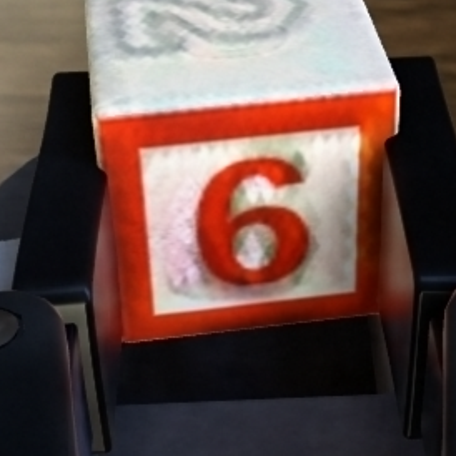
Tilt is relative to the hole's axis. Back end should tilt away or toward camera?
toward
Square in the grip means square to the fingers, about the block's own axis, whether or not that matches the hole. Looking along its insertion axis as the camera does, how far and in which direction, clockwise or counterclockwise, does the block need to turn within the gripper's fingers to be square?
It needs to turn 6° clockwise in the fingers.
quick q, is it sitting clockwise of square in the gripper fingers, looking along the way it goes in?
no
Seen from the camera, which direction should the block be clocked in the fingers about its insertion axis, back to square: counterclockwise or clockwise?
clockwise
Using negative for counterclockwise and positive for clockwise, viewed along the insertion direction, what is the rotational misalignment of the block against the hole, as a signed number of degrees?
-6°
